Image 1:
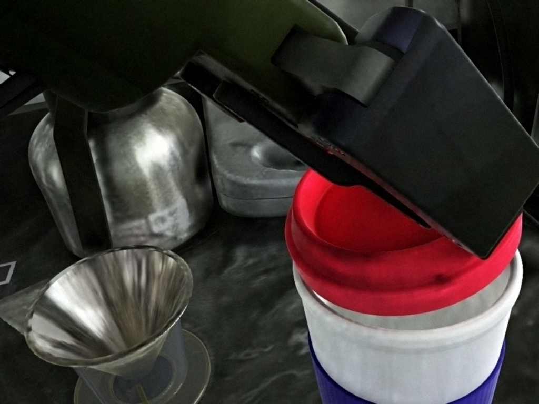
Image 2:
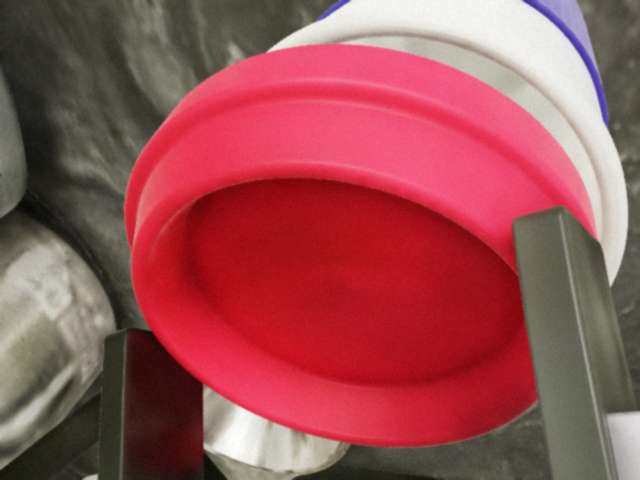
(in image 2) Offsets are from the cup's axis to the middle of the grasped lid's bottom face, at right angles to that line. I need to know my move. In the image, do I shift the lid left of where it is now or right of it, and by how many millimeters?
Right of it, 6 mm
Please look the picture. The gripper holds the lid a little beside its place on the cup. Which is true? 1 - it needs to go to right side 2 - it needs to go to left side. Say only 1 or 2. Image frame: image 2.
1
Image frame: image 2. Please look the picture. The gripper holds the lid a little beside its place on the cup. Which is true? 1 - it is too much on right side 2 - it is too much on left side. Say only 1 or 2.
2
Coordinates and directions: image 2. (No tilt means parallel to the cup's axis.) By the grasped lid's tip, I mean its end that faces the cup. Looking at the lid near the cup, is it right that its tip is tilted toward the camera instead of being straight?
Yes
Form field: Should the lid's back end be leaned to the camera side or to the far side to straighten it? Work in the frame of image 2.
The back end should be leaned 8° to the camera side.
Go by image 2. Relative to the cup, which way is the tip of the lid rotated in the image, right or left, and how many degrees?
Left, 7 degrees
